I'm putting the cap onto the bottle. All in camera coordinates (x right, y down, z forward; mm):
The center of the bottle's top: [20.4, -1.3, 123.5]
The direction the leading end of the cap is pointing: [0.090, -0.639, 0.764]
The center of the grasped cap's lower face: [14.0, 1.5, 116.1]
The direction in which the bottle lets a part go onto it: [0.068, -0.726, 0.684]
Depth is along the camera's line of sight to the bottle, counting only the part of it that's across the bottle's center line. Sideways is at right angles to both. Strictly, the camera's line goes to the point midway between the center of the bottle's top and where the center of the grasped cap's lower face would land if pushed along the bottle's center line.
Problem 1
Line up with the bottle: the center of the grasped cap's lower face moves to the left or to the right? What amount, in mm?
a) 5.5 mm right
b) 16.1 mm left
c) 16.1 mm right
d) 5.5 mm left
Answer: a

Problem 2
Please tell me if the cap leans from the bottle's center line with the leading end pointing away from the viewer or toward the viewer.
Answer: Away

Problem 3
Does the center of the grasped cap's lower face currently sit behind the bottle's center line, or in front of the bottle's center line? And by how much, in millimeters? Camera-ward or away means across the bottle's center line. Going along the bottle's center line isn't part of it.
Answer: In front, 4.2 mm
